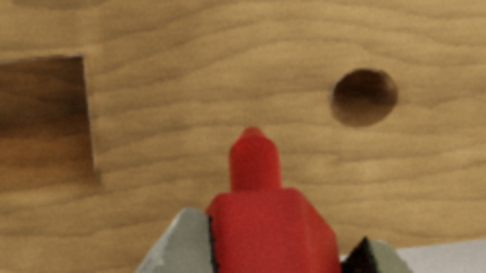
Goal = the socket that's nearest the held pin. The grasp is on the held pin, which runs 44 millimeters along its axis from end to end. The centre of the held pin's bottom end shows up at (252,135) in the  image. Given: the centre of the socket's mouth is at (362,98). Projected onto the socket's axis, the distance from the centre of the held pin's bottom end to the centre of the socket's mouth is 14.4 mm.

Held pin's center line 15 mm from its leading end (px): (257,203)
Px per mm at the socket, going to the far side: 5.3
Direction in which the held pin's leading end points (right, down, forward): [-0.04, -0.47, 0.88]
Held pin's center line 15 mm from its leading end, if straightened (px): (268,202)
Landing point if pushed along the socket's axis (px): (238,79)

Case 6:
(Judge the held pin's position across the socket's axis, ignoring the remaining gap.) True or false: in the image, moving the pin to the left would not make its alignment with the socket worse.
False

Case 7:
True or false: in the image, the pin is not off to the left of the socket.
False

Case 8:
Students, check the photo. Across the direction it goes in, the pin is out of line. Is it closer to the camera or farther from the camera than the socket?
Closer

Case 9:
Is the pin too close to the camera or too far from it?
Too close

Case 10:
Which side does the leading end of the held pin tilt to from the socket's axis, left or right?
Right

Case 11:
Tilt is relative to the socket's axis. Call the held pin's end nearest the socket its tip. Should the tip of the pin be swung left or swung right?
It should be swung left.
